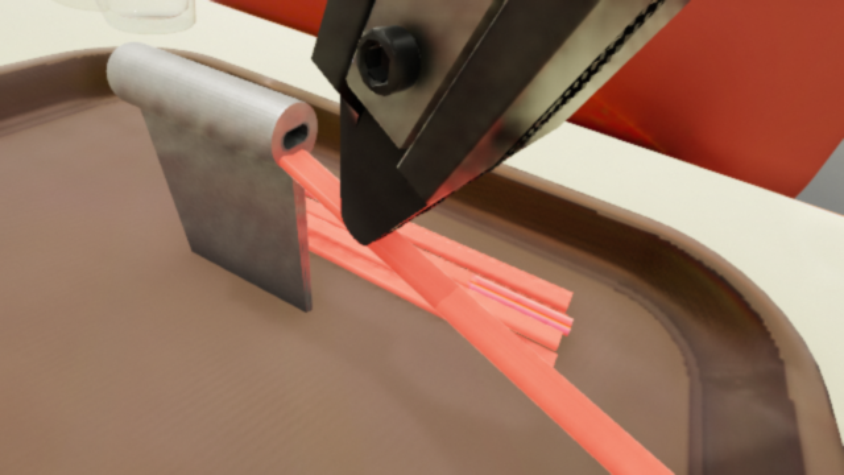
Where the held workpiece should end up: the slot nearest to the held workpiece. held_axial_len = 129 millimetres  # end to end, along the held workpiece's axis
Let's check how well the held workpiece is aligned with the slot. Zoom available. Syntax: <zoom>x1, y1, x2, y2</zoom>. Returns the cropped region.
<zoom>220, 70, 360, 210</zoom>
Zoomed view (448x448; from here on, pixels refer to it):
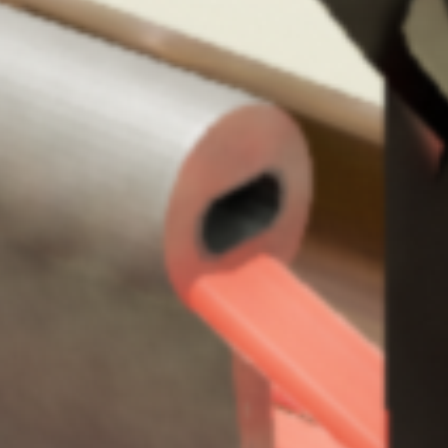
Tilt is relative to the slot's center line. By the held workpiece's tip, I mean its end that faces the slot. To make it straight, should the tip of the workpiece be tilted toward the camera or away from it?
The tip should be tilted 6° toward the camera.
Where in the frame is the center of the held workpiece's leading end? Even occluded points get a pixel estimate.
(233,282)
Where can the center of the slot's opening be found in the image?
(242,213)
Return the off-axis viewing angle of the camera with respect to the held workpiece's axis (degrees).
51
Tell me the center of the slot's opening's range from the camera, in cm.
9.2 cm
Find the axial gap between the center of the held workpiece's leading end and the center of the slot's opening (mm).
2
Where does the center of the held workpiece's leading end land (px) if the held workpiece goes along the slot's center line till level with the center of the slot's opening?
(213,274)
